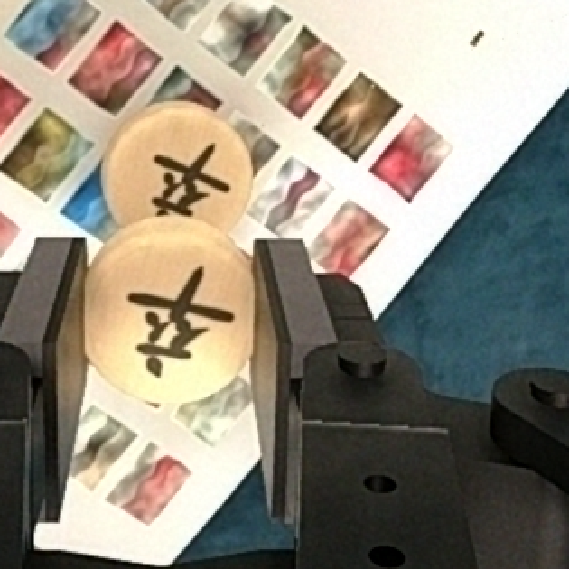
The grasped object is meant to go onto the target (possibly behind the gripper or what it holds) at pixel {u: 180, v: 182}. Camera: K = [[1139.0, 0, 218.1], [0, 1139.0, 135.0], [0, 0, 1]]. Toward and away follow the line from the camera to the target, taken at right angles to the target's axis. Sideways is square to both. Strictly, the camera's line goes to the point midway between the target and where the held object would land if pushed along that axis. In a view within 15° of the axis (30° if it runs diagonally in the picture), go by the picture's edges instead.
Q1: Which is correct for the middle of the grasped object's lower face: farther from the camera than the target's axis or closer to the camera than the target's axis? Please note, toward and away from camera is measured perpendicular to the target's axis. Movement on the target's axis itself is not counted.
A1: farther

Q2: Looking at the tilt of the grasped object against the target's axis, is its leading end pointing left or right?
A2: right

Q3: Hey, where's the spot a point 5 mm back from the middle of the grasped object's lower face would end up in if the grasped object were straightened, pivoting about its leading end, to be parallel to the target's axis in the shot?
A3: (174, 308)

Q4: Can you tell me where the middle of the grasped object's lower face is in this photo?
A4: (169, 297)

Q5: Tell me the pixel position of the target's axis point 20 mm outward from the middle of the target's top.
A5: (199, 209)

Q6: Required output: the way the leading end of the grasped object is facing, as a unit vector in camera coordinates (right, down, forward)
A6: [-0.03, -0.18, 0.98]

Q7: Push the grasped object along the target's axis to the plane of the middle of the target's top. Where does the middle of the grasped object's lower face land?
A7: (149, 249)

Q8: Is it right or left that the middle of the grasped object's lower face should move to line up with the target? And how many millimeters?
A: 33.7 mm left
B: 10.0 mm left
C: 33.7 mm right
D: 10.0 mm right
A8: D

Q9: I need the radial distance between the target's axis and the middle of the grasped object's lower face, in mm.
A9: 12.6 mm
